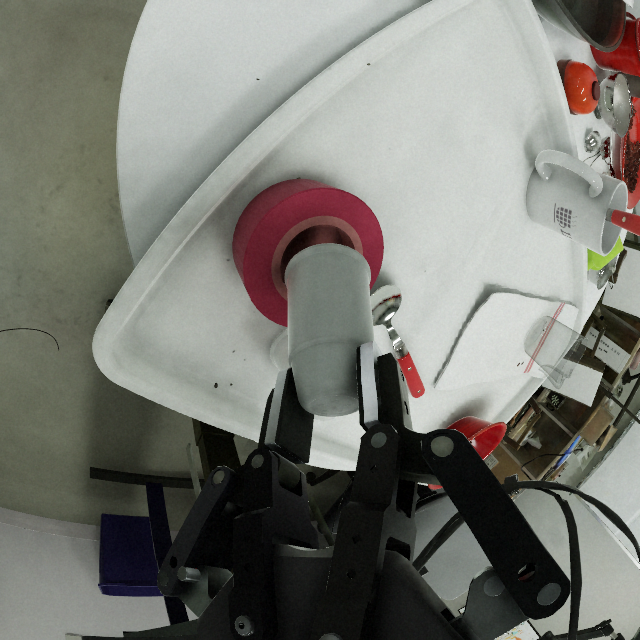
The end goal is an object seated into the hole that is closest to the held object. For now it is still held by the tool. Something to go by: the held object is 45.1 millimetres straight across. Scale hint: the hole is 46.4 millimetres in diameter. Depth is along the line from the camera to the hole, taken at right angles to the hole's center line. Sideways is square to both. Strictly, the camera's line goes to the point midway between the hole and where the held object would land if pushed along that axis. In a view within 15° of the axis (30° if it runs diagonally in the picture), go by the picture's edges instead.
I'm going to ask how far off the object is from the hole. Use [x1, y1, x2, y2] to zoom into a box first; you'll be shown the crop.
[170, 150, 500, 480]
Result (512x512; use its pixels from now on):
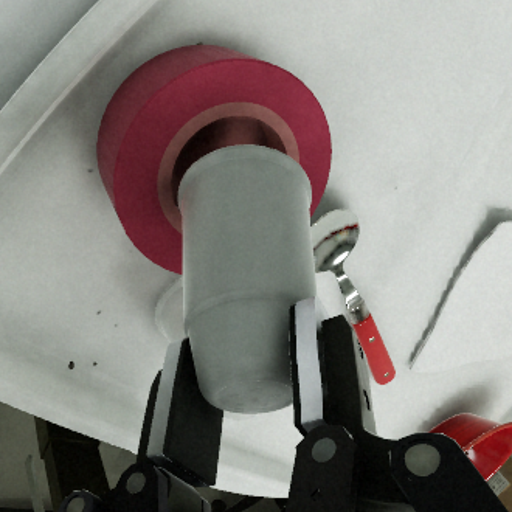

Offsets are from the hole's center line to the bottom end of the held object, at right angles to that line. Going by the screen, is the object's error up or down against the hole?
The error is down on the screen.

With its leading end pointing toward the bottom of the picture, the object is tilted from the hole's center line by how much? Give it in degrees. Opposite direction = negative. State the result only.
-28

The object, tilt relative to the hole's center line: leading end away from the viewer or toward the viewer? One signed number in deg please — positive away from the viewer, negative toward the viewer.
0

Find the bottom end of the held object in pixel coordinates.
x=244, y=196

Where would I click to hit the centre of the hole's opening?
x=232, y=176

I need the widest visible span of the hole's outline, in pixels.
126 px

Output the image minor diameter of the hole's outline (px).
107 px

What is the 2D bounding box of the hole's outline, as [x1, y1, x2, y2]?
[171, 115, 287, 232]

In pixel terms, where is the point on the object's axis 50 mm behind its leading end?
x=251, y=322

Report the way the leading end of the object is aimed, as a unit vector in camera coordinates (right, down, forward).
[-0.02, -0.78, 0.63]

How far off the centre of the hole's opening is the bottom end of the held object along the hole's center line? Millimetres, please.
16 mm

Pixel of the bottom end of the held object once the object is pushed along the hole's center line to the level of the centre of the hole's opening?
x=227, y=179
